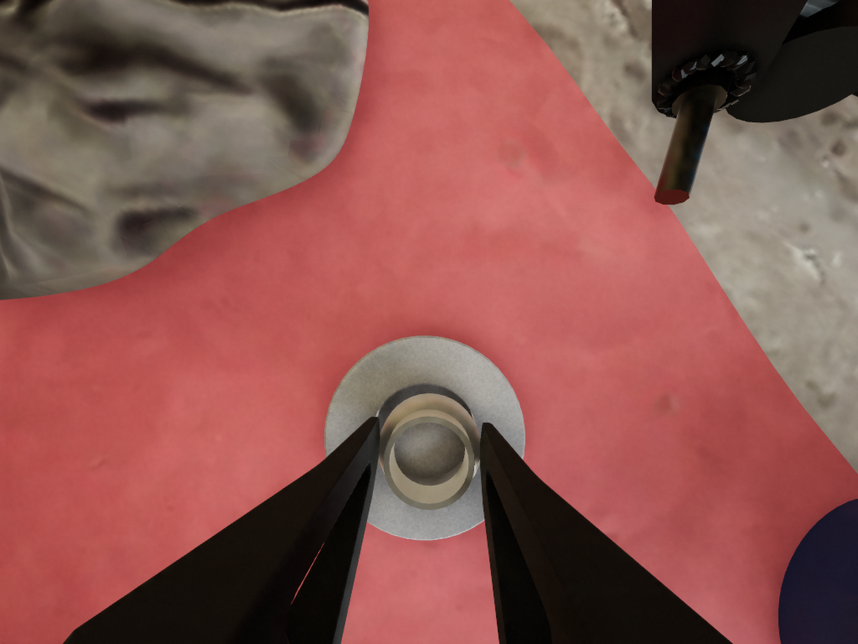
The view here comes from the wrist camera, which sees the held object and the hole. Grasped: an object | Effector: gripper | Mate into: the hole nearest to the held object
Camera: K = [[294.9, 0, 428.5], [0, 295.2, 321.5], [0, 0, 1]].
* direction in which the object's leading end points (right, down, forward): [0.02, 0.05, 1.00]
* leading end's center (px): x=429, y=442
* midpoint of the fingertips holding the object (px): x=430, y=433
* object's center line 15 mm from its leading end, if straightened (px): x=429, y=459
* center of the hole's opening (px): x=424, y=436
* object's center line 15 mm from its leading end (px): x=429, y=458
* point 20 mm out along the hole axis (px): x=423, y=457
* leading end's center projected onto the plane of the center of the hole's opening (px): x=429, y=438
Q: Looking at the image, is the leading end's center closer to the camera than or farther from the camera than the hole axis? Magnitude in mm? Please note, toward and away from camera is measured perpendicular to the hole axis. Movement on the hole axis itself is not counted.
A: farther, 0.6 mm
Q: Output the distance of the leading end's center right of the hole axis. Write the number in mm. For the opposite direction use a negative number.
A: 2.2
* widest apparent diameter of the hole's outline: 108 px
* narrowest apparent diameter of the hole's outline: 106 px
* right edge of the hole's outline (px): x=477, y=439
